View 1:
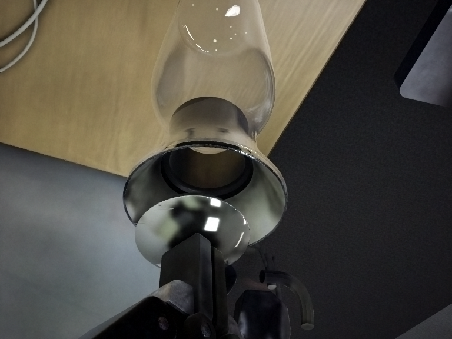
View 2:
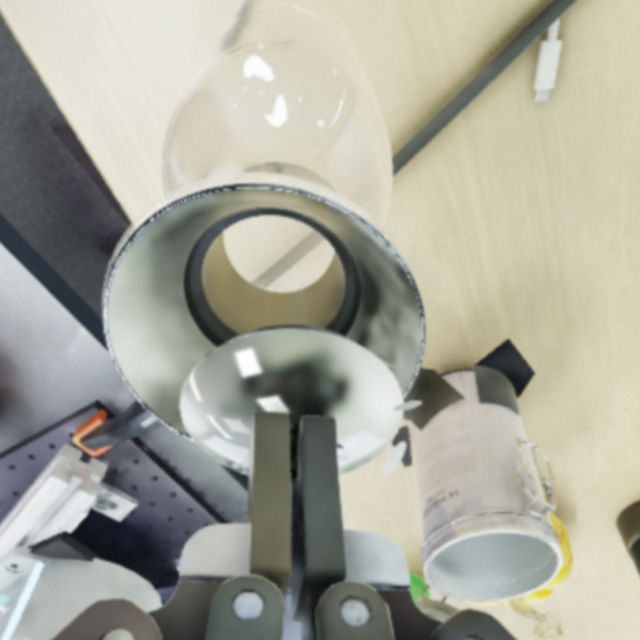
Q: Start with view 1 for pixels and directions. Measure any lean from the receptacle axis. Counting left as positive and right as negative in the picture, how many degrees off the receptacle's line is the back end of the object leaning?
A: -3.5°

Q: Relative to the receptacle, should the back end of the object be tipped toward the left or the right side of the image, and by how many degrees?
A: Toward the left side, 3.5 degrees

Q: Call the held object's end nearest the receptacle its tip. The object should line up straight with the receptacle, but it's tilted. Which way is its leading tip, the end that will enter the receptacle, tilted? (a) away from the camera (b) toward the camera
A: a

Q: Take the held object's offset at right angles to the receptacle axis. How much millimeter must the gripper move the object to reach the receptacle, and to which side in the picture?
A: 5.4 mm to the right

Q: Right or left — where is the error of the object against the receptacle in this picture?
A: Left

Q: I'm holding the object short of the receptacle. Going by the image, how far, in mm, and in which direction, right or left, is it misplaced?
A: 5.4 mm, left

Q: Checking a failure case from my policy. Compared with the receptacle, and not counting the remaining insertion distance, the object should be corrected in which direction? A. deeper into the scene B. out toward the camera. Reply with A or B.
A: A

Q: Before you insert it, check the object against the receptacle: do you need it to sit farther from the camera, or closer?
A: Farther
